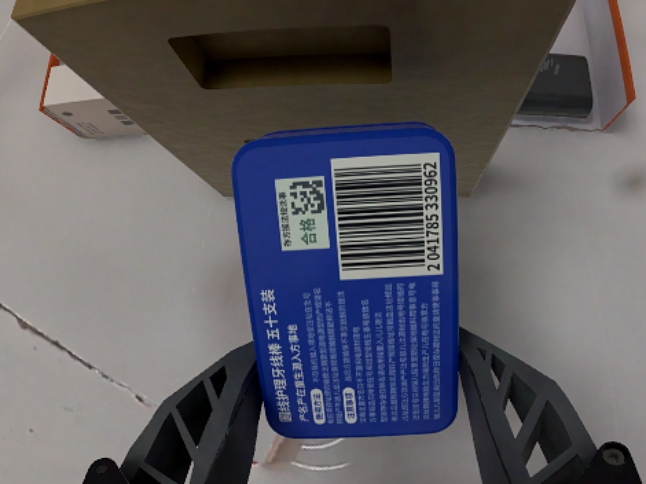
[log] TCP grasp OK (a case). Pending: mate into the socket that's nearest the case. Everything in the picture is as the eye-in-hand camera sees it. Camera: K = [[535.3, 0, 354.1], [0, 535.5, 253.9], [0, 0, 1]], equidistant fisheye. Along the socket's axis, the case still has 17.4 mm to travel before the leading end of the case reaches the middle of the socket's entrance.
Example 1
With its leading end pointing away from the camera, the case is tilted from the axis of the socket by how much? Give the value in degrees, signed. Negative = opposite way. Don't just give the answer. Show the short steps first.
If it were straight, the case would be seen about 68° from end-on
It's seen about 93° from end-on
Its rear end leans 93 - 68 = 25° farther from the camera, so its leading end points closer to the camera
=> -25

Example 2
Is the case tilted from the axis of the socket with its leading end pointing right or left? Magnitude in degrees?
Left, 7°

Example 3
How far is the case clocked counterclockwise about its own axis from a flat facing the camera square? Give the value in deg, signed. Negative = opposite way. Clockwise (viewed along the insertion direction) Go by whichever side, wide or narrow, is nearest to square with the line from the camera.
4

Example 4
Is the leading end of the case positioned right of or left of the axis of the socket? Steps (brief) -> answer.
Leading end at [342, 127], socket at [284, 59]
Gap along the axis ≈ 17.4 mm
Pushed straight in, it lands at [344, 70]
Its miss has a component of 60.6 px right
Scale that way ≈ 3.67 px/mm
Offset = 60.6 / 3.67 = 16.5 mm
=> Right

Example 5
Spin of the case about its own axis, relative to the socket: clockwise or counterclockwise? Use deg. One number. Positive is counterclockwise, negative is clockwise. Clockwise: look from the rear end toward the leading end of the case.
-1

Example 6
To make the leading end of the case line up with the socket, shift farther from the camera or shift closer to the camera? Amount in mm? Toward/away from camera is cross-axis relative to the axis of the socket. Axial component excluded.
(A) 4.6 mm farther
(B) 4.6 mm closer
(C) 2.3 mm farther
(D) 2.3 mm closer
B

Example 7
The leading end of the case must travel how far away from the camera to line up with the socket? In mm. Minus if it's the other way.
-4.6

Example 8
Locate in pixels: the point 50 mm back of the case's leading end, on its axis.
[355, 303]

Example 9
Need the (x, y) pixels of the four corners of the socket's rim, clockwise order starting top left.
[163, 38], [391, 25], [392, 83], [203, 90]

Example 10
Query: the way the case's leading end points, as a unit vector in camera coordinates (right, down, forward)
[-0.07, -0.96, -0.28]

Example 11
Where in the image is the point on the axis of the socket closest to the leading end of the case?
[280, 118]
